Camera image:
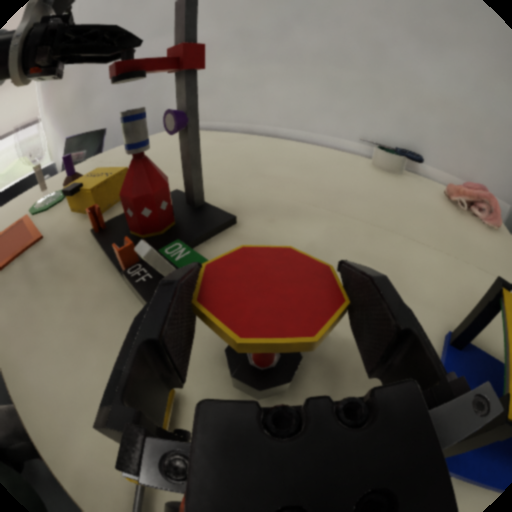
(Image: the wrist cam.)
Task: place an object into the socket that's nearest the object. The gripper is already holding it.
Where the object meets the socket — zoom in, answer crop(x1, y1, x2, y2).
crop(210, 290, 310, 390)
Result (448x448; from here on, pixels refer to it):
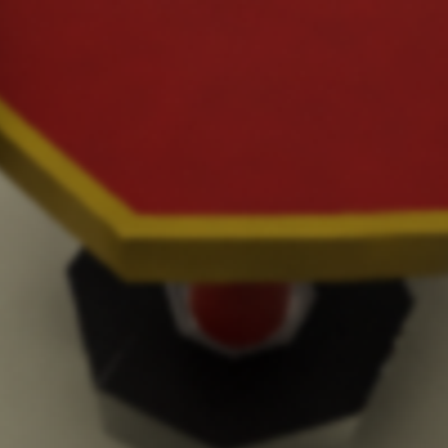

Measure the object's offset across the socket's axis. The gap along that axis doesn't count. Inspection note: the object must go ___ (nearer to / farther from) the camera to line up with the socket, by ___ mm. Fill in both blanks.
Farther from, 4.6 mm

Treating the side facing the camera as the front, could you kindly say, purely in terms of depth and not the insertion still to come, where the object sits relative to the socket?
In front of it

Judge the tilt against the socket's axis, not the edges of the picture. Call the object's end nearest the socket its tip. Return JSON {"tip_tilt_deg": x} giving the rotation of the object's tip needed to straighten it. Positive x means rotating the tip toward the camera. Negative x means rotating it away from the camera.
{"tip_tilt_deg": -8}
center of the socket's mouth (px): x=240, y=288
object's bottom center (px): x=237, y=314
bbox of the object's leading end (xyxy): [192, 278, 282, 352]
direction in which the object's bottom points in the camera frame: [-0.04, 0.85, 0.53]
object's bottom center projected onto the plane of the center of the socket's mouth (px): x=237, y=318
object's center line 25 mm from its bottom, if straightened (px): x=249, y=222
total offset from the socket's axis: 4.7 mm
